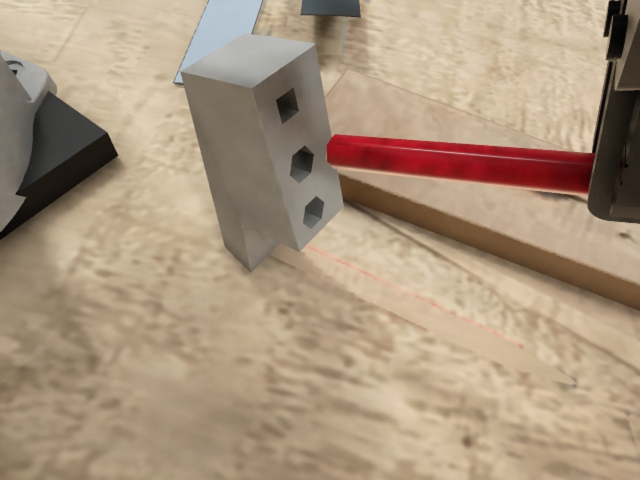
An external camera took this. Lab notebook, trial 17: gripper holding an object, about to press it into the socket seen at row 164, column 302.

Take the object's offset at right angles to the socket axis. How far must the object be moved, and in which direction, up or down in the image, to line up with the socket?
6.3 mm down
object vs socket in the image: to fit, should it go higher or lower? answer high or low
low
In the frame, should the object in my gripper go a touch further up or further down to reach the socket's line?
down
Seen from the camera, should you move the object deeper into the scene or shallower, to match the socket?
Deeper
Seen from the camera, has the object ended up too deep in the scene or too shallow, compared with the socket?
Too shallow
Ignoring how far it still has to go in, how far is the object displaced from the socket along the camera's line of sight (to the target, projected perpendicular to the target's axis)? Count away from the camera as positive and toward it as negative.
-4.4 mm
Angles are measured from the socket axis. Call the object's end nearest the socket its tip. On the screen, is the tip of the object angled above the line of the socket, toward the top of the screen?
No
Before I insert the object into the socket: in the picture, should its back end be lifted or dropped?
Dropped
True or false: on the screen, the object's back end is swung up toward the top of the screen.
True
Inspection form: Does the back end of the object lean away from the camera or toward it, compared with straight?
The back end leans 9° away from the camera.
